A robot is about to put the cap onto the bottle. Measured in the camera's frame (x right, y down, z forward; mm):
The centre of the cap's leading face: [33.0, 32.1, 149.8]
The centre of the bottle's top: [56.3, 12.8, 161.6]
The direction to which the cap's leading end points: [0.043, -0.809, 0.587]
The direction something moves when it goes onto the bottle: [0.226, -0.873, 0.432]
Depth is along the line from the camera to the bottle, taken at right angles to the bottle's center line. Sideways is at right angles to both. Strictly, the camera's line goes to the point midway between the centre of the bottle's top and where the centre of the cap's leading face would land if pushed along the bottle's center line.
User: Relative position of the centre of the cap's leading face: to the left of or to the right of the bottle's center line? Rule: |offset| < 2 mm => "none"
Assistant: Left

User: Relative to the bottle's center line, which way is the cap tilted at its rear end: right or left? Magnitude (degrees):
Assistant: Right, 12.2 degrees

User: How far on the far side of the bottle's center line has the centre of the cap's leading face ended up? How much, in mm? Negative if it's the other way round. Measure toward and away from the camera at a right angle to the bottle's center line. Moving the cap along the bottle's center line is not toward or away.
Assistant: -5.8

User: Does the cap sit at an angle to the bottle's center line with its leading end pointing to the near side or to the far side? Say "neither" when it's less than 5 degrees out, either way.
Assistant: Far side
